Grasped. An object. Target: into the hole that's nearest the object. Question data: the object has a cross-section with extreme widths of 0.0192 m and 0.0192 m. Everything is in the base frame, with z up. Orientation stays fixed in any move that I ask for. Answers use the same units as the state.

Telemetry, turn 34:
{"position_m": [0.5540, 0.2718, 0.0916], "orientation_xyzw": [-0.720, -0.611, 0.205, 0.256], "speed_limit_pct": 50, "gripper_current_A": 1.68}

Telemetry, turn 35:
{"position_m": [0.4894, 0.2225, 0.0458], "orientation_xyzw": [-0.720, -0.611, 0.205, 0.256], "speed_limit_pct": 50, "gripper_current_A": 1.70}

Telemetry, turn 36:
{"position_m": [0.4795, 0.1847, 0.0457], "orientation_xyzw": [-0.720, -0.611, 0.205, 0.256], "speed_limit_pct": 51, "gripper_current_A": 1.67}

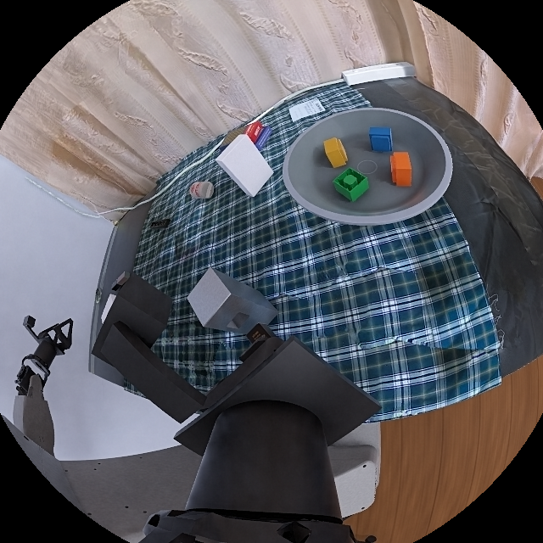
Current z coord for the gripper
0.0457
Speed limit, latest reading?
51%
